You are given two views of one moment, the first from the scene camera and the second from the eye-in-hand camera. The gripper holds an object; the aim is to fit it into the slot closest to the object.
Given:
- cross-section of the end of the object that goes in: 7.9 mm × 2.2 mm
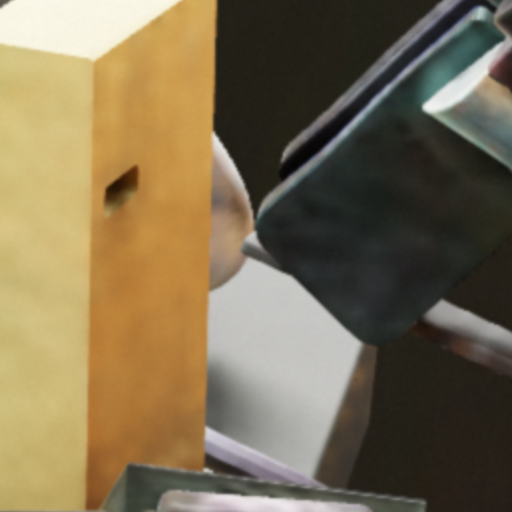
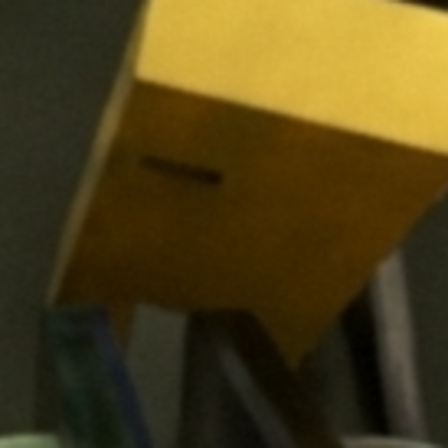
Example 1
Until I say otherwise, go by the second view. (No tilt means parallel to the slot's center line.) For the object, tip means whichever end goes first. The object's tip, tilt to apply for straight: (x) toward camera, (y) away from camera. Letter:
y
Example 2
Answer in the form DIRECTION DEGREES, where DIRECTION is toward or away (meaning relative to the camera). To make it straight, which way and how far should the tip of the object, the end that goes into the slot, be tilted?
away 16
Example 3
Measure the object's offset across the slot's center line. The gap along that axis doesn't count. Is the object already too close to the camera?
No
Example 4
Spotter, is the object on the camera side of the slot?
No
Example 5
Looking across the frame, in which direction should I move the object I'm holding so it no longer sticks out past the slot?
To the left.
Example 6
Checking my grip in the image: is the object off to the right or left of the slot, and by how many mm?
Right, 1.6 mm
